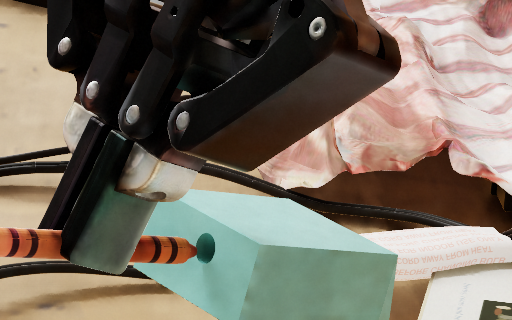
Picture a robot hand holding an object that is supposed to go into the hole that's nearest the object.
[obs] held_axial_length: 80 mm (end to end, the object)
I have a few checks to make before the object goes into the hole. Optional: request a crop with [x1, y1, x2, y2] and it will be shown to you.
[110, 190, 240, 320]
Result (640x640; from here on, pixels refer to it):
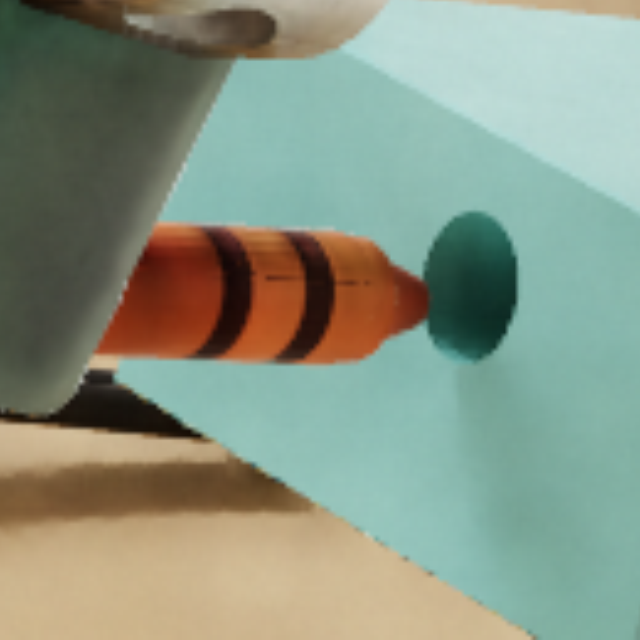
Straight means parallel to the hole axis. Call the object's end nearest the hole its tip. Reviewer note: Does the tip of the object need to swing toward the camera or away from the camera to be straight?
The tip needs to swing 3° toward the camera.
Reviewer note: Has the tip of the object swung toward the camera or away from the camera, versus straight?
The tip has swung 3° away from the camera.
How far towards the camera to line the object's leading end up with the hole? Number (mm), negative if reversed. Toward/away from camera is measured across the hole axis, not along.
+2.6
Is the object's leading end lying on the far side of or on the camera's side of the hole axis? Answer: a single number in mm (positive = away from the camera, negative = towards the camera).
+2.6
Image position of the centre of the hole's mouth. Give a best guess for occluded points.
x=469, y=287
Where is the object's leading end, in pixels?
x=415, y=302
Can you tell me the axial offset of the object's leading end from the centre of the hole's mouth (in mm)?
2.0 mm
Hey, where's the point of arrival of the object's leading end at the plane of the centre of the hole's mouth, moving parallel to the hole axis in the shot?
x=440, y=304
